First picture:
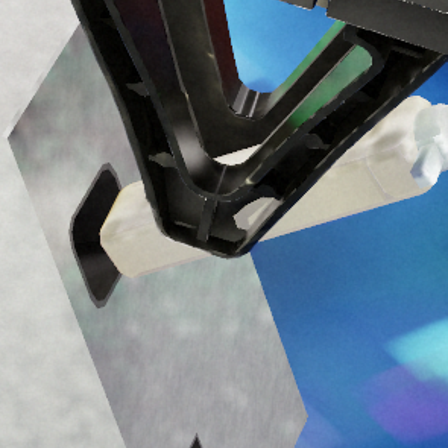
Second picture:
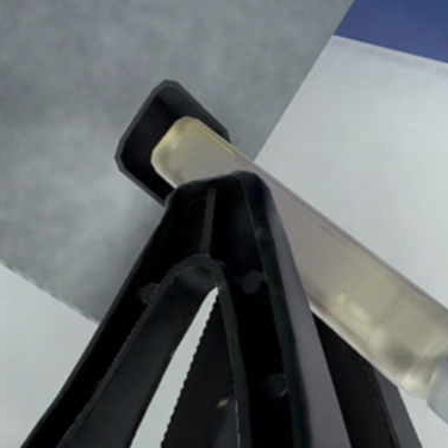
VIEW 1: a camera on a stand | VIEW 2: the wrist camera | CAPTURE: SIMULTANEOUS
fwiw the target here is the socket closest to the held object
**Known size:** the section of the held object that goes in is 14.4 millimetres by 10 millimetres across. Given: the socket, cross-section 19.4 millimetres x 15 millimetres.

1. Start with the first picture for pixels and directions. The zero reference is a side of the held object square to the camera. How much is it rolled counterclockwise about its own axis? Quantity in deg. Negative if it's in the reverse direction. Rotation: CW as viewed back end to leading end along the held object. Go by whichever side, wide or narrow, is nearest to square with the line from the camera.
30
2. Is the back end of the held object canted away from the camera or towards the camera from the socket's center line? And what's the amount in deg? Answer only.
towards, 7°
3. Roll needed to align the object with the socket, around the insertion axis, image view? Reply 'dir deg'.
cw 3
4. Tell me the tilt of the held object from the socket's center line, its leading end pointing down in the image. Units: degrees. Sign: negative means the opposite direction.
10
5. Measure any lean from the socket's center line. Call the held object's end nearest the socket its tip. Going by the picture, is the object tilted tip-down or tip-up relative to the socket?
tip-down
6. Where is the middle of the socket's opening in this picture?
(103, 235)
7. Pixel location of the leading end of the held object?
(120, 234)
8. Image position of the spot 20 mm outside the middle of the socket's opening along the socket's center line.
(221, 224)
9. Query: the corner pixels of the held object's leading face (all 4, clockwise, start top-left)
(118, 184), (148, 229), (122, 285), (91, 239)
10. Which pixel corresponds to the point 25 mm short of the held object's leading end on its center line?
(255, 193)
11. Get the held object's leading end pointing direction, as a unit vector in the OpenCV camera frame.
[-0.77, 0.26, 0.58]
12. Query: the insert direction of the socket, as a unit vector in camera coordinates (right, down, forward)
[-0.87, 0.09, 0.49]
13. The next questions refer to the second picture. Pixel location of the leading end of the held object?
(187, 152)
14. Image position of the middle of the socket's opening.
(175, 149)
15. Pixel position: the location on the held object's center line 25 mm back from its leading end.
(286, 234)
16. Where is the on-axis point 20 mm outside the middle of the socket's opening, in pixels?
(266, 187)
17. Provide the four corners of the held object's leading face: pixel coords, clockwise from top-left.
(179, 107), (230, 149), (194, 195), (141, 156)
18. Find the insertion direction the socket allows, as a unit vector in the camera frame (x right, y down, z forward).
[-0.59, -0.23, 0.77]
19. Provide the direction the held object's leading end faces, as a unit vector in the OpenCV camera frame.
[-0.47, -0.40, 0.79]
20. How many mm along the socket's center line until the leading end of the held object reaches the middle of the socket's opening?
2.8 mm
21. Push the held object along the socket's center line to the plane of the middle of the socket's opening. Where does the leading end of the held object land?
(175, 148)
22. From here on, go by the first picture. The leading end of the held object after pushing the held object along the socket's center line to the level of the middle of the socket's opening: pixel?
(104, 235)
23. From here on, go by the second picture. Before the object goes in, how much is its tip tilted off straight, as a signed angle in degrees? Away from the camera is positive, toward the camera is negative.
+2°
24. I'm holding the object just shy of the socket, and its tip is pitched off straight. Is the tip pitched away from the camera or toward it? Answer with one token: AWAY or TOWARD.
AWAY
